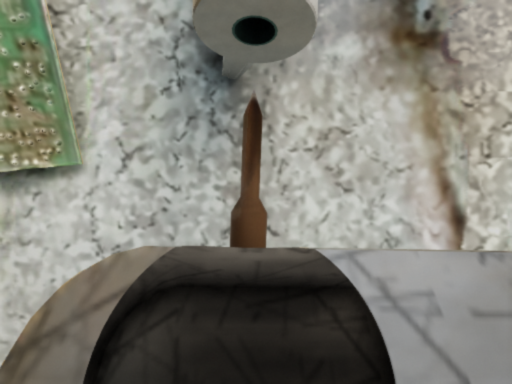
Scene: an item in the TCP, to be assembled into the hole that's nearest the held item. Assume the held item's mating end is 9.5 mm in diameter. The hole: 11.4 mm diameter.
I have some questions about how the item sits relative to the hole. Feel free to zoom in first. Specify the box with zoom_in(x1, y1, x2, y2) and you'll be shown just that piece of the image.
zoom_in(120, 0, 430, 310)
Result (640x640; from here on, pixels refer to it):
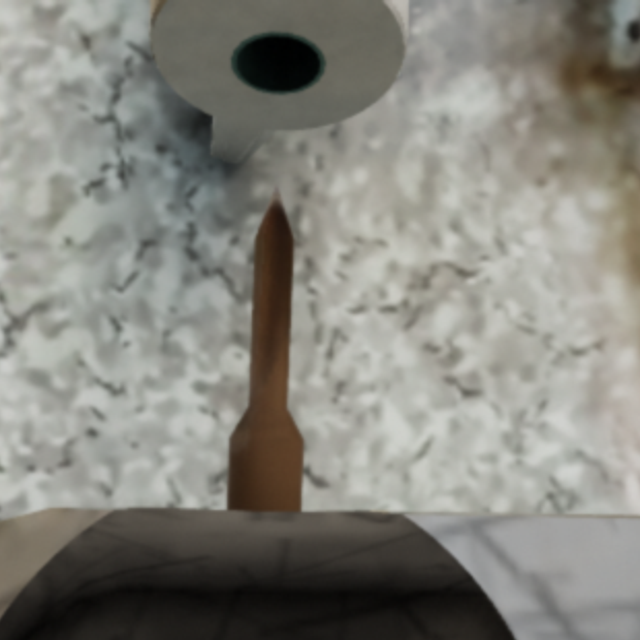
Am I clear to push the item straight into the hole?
No. Shift the item 6.0 mm away from the viewer. Then push it straight in.
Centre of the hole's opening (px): (278, 66)
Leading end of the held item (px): (276, 183)
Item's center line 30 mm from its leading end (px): (267, 422)
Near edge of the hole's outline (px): (279, 35)
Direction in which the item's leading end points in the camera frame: [0.04, -1.00, -0.03]
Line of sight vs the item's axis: 69°
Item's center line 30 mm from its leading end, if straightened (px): (270, 423)
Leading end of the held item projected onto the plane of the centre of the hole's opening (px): (281, 34)
